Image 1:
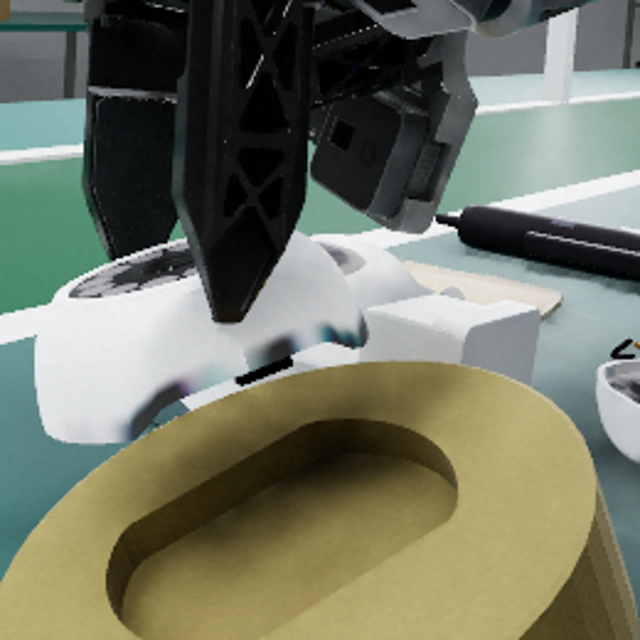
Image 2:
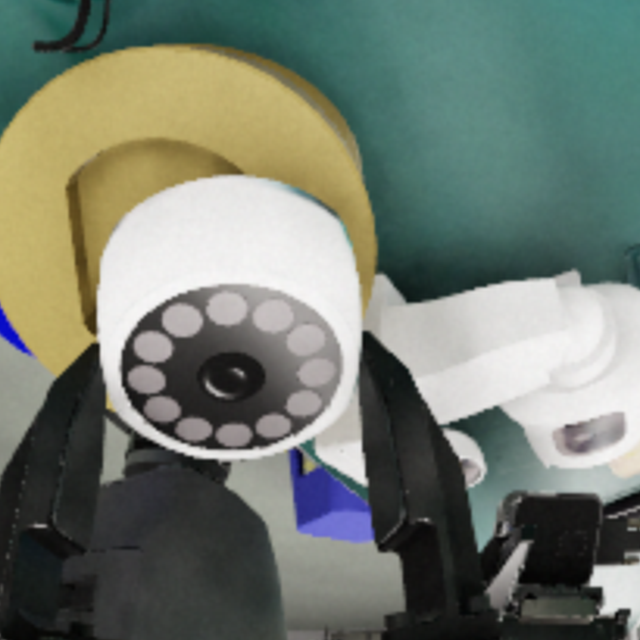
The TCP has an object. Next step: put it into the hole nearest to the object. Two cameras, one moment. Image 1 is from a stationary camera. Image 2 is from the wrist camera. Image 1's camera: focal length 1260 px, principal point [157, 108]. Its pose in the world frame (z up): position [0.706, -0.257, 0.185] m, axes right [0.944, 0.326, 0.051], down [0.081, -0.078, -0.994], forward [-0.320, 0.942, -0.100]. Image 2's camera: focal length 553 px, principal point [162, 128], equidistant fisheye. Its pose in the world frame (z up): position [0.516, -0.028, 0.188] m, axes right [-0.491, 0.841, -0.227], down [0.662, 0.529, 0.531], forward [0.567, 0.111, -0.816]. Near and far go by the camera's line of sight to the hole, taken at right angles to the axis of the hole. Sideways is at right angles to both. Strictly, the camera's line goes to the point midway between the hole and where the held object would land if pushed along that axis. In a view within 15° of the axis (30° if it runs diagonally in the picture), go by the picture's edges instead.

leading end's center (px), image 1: [206, 376]
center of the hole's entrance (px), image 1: [277, 522]
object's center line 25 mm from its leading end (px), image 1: [177, 278]
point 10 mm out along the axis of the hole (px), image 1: [263, 485]
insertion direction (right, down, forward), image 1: [0.34, 0.91, 0.22]
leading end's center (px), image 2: [231, 312]
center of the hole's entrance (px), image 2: [160, 261]
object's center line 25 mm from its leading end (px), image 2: [231, 367]
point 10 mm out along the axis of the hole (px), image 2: [152, 272]
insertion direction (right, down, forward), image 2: [0.26, -0.14, 0.96]
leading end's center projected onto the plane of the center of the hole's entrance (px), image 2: [243, 275]
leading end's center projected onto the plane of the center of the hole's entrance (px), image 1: [242, 470]
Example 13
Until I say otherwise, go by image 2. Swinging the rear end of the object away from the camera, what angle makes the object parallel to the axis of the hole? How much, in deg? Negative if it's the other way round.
-2
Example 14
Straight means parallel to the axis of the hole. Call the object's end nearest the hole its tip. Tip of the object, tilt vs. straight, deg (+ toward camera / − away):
2°
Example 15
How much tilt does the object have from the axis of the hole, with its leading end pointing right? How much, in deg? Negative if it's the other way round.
-11
